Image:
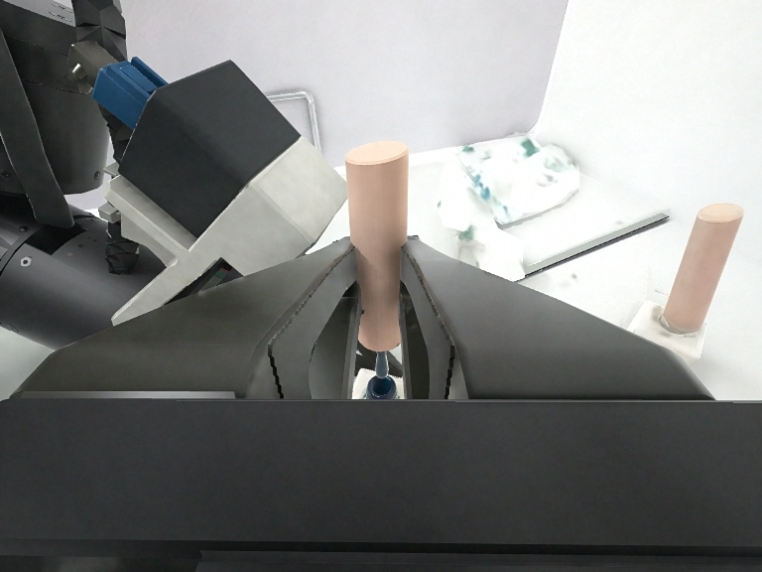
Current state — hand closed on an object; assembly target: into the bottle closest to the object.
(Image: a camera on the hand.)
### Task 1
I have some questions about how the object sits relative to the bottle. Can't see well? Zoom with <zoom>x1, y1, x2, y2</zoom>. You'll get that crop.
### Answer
<zoom>320, 310, 430, 420</zoom>
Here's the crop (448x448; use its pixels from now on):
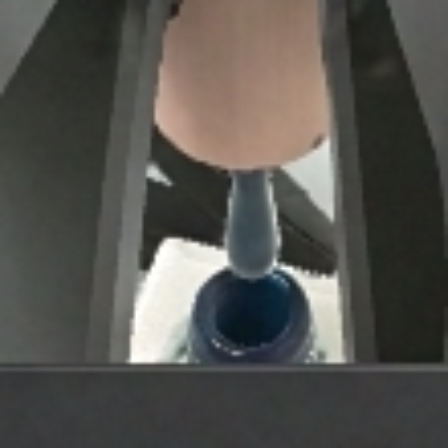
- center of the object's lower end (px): (252, 264)
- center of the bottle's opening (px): (251, 307)
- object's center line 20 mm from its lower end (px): (249, 129)
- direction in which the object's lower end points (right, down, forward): [0.01, 0.71, 0.70]
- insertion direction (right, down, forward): [0.01, 0.73, 0.68]
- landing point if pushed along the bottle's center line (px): (253, 323)

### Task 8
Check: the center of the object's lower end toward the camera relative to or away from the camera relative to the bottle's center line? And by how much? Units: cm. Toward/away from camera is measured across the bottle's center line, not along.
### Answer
0.2 cm toward

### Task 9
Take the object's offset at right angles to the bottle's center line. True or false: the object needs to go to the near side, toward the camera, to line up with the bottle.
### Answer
False
